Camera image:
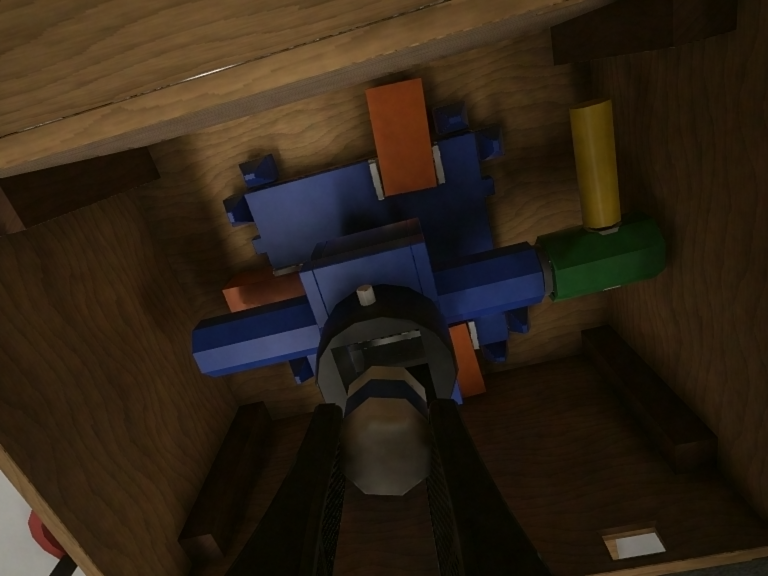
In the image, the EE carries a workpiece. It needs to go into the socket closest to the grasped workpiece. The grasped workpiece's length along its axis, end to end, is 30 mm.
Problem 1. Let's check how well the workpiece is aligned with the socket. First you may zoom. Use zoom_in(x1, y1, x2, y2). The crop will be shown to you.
zoom_in(240, 276, 540, 576)
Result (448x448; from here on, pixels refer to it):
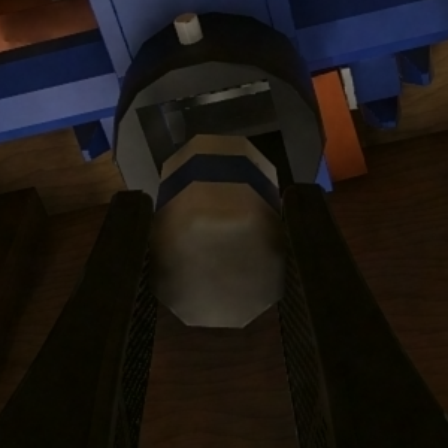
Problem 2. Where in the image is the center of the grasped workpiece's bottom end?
(218, 181)
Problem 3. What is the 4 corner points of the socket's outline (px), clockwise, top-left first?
(134, 108), (267, 77), (298, 195), (174, 220)
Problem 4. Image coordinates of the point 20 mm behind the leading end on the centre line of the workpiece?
(217, 239)
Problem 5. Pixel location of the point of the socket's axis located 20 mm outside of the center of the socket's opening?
(219, 216)
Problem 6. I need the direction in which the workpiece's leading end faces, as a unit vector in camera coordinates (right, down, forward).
[0.01, -0.27, 0.96]
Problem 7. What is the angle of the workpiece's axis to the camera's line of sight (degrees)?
29.3
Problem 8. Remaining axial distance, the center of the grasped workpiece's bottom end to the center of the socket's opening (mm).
9.0 mm
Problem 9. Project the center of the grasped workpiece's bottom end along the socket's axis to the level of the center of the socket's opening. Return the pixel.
(218, 154)
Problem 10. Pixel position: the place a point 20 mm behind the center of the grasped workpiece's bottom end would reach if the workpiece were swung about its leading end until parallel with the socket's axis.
(218, 253)
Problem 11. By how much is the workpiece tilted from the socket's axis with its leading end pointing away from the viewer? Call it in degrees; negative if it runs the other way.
8.1
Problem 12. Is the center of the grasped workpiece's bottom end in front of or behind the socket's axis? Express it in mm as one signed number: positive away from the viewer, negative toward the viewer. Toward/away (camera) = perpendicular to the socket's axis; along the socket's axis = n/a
0.4
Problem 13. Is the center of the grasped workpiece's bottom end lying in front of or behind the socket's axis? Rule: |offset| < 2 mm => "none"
none
